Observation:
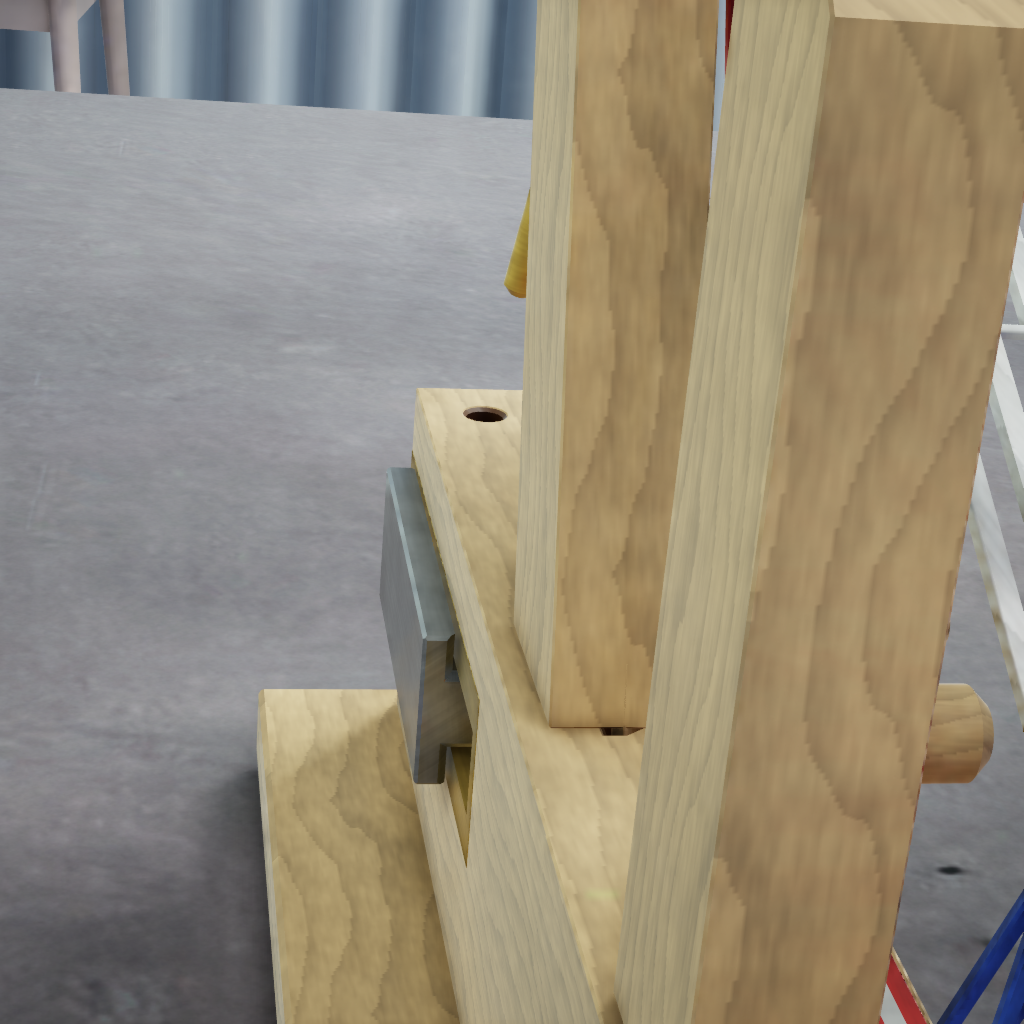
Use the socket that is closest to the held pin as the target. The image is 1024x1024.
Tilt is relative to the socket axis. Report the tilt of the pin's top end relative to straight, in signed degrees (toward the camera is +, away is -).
+5.0°
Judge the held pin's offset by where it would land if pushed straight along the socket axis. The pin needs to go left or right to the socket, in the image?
Left
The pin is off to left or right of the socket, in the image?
Right
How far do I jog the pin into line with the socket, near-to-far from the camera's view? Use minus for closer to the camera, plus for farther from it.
-2.3 mm
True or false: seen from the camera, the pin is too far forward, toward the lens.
False
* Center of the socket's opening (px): (484, 414)
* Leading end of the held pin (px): (518, 294)
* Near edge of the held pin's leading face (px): (517, 300)
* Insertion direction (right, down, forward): [-0.07, 0.92, 0.38]
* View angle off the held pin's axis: 68.2°
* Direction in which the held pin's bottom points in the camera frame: [-0.25, 0.85, 0.45]
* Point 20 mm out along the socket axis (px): (493, 305)
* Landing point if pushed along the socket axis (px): (508, 411)
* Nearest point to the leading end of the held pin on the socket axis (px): (493, 296)
